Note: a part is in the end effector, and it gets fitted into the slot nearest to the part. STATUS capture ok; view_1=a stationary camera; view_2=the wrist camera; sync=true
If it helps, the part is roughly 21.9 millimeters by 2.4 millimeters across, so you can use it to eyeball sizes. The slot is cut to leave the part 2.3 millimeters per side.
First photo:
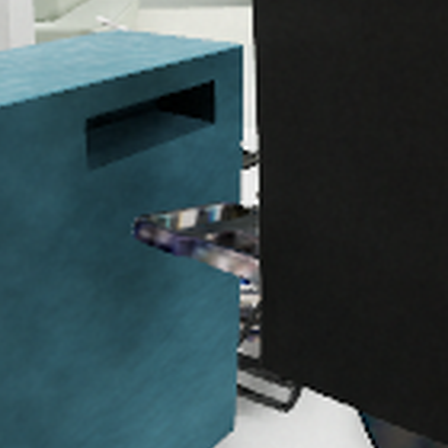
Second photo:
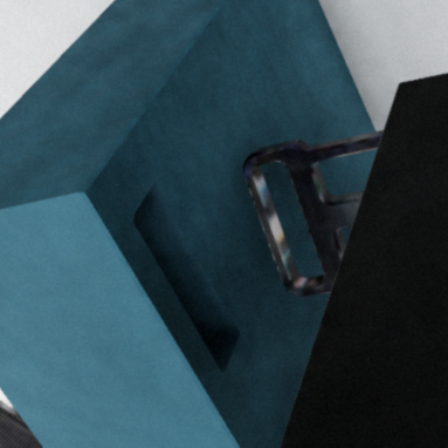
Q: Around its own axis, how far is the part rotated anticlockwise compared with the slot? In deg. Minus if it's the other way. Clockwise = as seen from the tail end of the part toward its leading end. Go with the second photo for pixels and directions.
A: -14
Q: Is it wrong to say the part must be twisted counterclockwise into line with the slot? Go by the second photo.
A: No
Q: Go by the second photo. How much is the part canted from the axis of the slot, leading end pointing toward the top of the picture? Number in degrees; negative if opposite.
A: 0
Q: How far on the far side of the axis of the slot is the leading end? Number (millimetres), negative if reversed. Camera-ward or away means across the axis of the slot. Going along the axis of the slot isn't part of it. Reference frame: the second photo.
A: 11
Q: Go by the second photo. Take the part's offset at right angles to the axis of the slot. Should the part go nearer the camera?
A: Yes
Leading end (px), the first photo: (180, 215)
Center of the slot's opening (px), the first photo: (157, 121)
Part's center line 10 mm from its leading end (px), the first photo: (240, 236)
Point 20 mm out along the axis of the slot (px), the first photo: (280, 150)
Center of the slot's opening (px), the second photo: (189, 280)
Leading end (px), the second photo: (265, 226)
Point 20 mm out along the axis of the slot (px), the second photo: (329, 255)
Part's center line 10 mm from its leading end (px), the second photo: (330, 213)
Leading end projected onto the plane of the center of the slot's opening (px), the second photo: (227, 233)
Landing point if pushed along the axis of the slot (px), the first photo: (147, 204)
